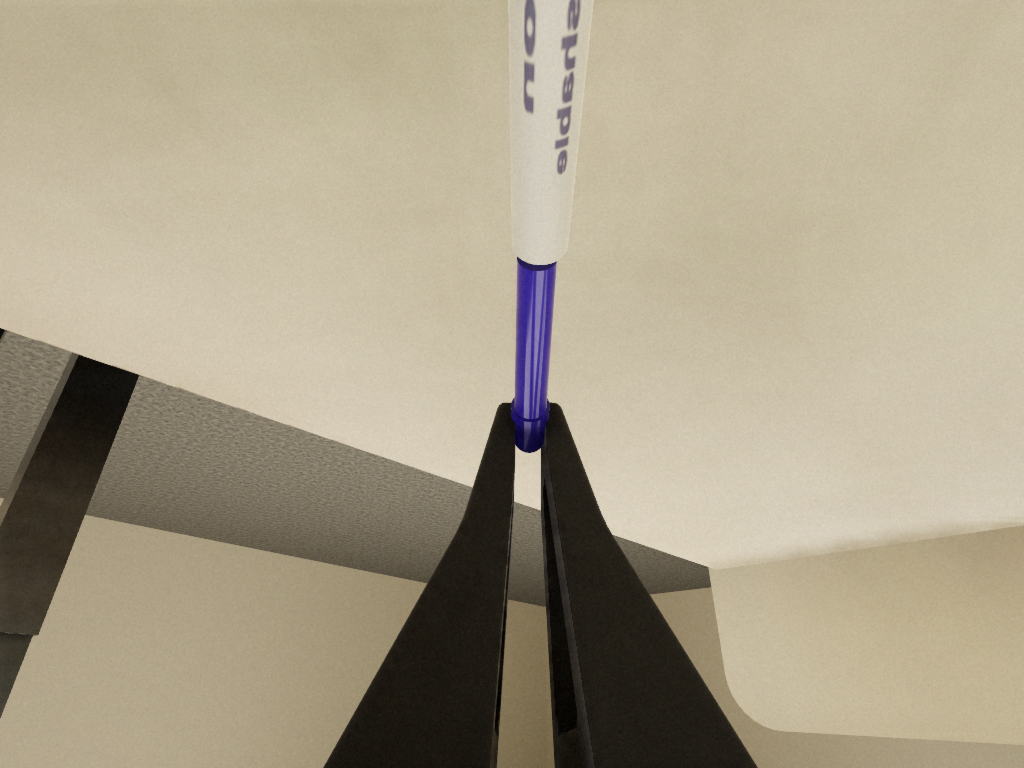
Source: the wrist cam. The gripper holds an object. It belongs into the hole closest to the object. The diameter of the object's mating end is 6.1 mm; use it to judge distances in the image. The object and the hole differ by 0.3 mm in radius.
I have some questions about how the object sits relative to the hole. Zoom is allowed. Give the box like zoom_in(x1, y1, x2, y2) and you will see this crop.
zoom_in(440, 200, 670, 430)
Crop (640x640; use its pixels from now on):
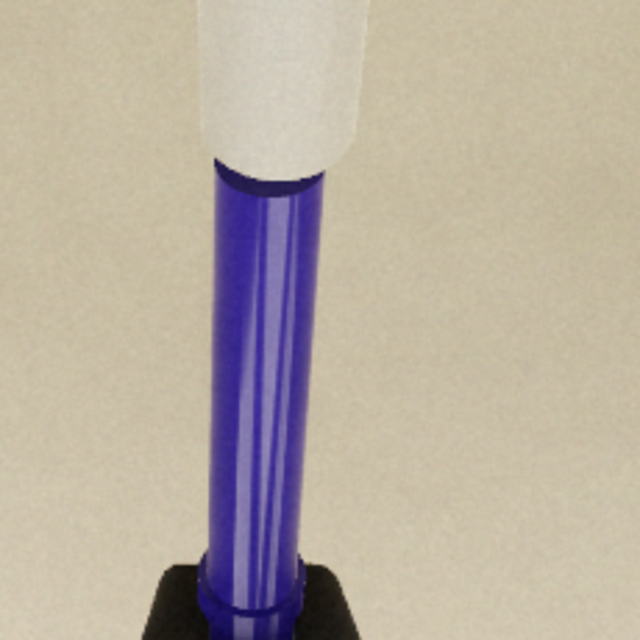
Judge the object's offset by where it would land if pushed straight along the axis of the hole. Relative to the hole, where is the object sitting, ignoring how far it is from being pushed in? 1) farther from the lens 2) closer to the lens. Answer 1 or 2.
2
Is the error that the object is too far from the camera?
No
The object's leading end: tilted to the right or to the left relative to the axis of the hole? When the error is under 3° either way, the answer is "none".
none
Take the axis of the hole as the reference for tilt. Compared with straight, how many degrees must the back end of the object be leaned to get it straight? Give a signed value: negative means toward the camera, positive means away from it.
+9°
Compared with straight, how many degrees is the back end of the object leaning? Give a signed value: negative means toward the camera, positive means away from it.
-9°
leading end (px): [270, 161]
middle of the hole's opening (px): [278, 121]
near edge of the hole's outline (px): [276, 171]
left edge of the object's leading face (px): [213, 159]
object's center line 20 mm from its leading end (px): [258, 416]
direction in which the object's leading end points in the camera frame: [0.00, -0.63, -0.77]
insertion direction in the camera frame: [-0.01, -0.50, -0.87]
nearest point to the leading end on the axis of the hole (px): [276, 152]
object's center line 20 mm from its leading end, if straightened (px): [261, 376]
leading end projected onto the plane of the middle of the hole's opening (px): [271, 130]
